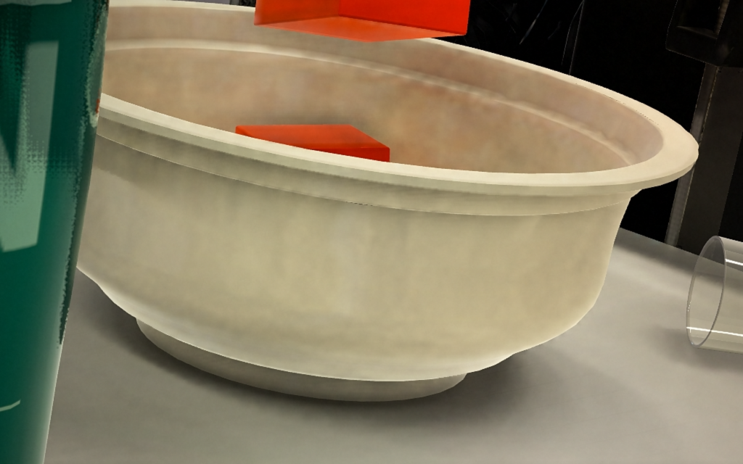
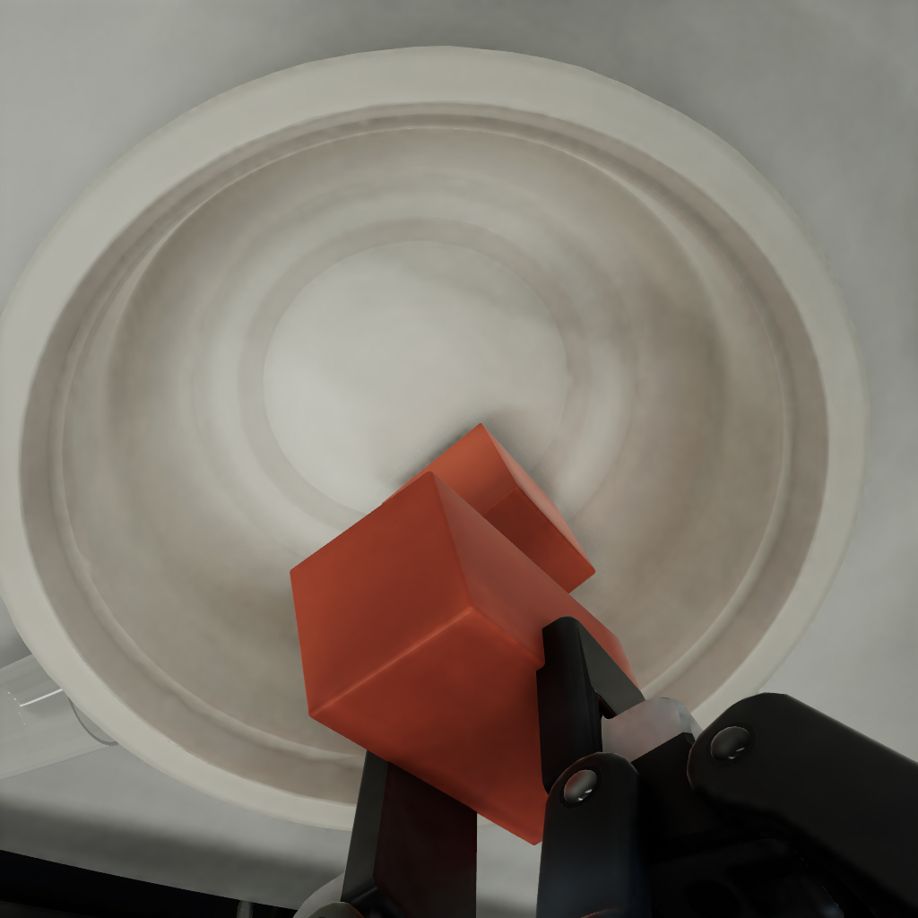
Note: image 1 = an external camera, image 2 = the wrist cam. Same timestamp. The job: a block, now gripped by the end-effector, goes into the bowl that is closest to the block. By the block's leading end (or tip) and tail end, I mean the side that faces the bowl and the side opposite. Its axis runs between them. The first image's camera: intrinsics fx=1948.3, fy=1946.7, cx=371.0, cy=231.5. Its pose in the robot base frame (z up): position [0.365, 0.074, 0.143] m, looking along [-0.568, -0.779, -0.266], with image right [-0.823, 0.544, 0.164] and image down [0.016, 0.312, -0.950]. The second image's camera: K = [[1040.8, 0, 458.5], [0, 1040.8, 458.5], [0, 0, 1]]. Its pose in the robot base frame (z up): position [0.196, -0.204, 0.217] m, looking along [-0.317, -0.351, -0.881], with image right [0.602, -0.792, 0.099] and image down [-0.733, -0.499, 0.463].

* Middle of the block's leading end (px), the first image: [354, 30]
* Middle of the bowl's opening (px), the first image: [345, 80]
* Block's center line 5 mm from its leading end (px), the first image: [357, 8]
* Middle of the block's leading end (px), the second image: [466, 605]
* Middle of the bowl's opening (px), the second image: [438, 517]
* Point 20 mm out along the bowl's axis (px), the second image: [448, 581]
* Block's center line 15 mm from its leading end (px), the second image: [486, 673]
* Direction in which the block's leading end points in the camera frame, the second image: [-0.21, -0.63, 0.74]
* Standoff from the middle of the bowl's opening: 8.9 mm
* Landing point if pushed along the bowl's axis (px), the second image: [460, 576]
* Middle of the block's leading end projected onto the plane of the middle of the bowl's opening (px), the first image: [348, 69]

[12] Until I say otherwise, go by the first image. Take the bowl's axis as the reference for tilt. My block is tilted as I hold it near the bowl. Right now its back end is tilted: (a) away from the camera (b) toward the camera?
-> a

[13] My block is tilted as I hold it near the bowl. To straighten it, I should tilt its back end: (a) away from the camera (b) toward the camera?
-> b

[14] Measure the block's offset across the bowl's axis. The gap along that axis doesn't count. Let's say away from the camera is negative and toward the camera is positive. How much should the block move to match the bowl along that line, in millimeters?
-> +13.5 mm

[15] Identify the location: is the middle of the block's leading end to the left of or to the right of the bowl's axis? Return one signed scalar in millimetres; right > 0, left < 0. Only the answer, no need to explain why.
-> 0.1

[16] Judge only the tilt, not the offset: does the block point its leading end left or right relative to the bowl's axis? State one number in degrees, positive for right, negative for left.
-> 3

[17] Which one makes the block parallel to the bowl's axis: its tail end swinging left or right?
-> Right

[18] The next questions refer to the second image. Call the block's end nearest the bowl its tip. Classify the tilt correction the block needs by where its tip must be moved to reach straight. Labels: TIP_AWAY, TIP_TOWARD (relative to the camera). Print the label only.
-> TIP_AWAY

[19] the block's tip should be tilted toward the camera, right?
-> no
